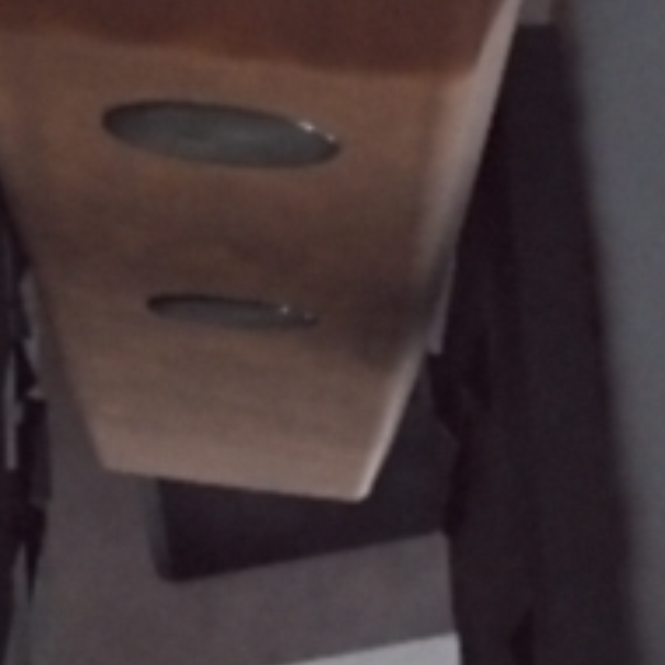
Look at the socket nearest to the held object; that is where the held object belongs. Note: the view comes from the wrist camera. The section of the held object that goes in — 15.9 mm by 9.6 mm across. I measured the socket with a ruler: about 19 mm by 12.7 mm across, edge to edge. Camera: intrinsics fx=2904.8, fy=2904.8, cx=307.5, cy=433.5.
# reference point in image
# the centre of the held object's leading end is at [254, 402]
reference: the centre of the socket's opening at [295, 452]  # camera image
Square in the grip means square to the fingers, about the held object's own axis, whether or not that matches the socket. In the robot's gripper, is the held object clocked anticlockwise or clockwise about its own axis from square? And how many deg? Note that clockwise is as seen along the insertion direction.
9.0 degrees clockwise
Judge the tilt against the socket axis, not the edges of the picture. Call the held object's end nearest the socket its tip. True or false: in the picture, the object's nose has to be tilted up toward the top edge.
False
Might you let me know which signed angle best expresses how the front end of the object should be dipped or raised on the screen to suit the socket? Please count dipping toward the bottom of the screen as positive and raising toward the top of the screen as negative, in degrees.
+5.9°
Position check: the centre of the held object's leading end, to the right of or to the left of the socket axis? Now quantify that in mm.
2 mm left
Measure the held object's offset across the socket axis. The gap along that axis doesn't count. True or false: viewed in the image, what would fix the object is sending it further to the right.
True
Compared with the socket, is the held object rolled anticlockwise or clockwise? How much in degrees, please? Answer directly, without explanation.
17.6 degrees clockwise
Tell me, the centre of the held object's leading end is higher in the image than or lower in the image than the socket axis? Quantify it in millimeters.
0 mm
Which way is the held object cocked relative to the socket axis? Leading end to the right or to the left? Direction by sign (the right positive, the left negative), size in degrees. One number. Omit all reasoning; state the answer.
-3.5
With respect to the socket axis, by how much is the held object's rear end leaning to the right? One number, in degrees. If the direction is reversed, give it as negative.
3.5
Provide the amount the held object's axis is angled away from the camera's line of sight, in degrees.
7.4
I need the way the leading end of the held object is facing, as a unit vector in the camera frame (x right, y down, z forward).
[-0.02, 0.12, 0.99]
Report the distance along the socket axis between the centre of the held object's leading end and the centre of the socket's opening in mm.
Can't tell exactly from nearly end-on: probably 11 to 29 mm. A look from the side would help.
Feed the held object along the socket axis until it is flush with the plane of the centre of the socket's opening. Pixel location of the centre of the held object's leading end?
[268, 460]
